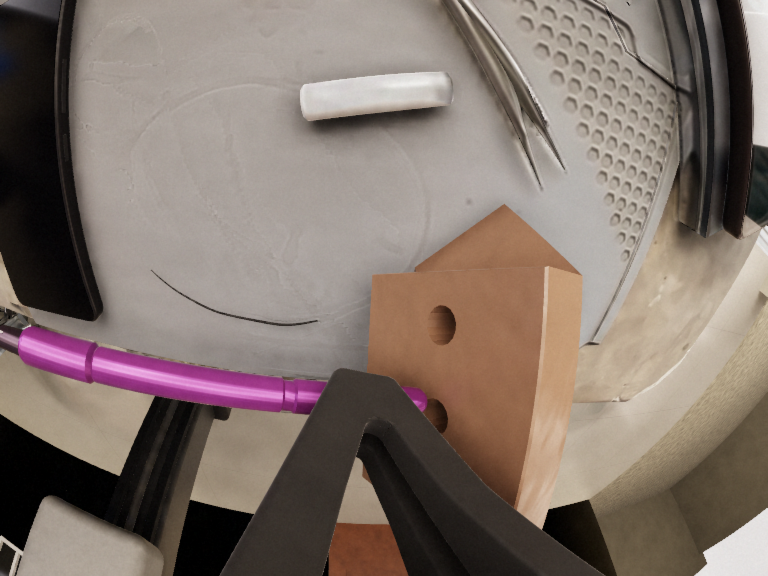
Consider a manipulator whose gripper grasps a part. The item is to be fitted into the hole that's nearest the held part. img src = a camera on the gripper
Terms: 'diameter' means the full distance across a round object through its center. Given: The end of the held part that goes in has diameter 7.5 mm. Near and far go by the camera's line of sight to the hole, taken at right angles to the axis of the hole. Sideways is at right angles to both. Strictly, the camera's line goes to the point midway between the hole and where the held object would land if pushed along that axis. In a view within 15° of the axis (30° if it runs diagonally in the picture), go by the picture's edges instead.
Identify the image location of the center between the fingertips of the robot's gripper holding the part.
(358, 384)

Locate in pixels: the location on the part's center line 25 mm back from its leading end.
(323, 398)

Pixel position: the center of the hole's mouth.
(433, 417)

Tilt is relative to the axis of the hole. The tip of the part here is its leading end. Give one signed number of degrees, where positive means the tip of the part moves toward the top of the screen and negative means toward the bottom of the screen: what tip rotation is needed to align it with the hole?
10

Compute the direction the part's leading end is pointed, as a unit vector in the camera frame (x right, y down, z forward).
[0.89, 0.17, 0.42]

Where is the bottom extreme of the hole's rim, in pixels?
(438, 435)

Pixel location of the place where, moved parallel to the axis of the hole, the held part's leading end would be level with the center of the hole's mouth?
(430, 400)

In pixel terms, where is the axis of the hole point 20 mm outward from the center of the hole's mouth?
(366, 432)

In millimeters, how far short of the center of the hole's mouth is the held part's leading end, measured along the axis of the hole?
2.9 mm

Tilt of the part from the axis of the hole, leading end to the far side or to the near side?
Near side

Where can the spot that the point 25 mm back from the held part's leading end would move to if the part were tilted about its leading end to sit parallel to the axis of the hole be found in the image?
(330, 417)

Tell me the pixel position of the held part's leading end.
(421, 401)
